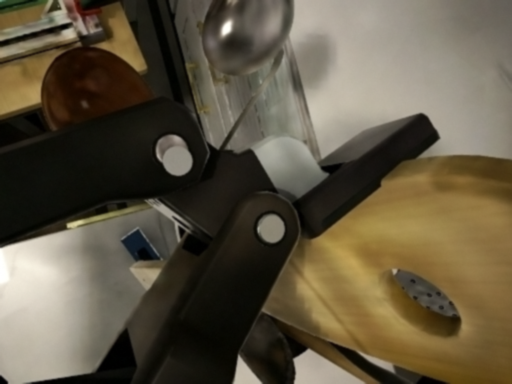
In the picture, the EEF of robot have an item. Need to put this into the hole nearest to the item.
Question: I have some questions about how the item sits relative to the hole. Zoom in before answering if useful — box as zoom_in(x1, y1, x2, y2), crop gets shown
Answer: zoom_in(90, 210, 190, 310)
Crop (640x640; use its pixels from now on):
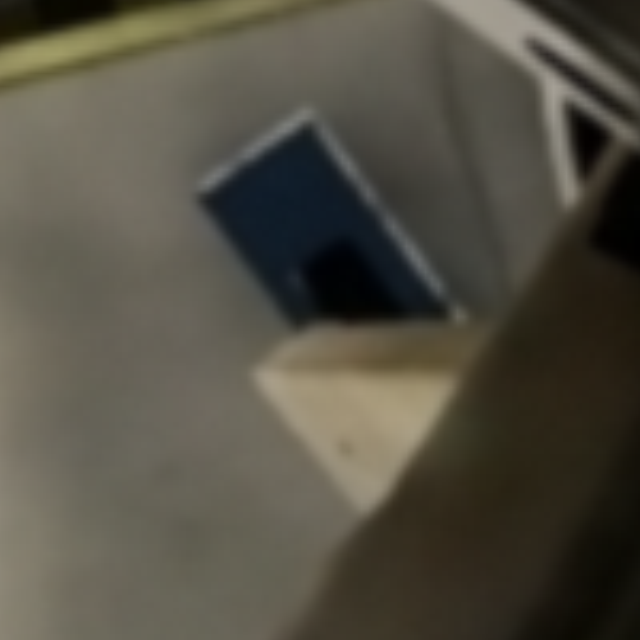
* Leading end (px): (335, 424)
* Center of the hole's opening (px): (365, 318)
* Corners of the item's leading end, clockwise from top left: (250, 377), (307, 331), (418, 470), (364, 517)
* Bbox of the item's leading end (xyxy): [250, 331, 418, 517]
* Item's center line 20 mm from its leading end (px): (378, 424)
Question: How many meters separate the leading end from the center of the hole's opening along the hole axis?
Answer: Unclear when looking along the axis: about 0.100 to 0.146 m. A side view would help.
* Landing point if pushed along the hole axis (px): (332, 313)
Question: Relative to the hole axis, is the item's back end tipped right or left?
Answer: Right
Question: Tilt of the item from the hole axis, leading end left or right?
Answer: Left
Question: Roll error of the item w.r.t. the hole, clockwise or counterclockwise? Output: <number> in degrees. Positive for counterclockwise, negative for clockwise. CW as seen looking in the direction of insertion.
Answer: 2
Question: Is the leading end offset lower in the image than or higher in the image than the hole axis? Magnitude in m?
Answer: 0.001 m higher
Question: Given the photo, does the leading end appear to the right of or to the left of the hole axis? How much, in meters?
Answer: 0.005 m left
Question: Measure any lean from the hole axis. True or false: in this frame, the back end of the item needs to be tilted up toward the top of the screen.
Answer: False
